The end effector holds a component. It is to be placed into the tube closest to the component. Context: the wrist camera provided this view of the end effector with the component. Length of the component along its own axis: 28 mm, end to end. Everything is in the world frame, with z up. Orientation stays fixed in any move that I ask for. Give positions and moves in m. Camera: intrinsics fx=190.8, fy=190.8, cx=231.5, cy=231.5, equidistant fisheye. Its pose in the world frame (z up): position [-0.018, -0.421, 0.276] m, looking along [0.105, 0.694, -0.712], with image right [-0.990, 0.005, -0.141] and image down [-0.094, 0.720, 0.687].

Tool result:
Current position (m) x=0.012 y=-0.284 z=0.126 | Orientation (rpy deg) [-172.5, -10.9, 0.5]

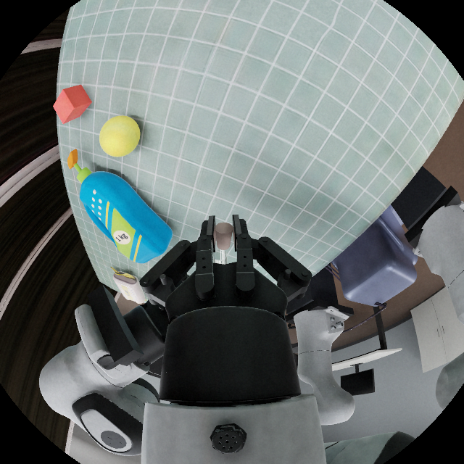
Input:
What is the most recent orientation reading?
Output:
[-172.5, -10.9, 0.5]
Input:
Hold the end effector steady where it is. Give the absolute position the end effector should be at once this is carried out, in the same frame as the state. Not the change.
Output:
x=0.012 y=-0.284 z=0.126
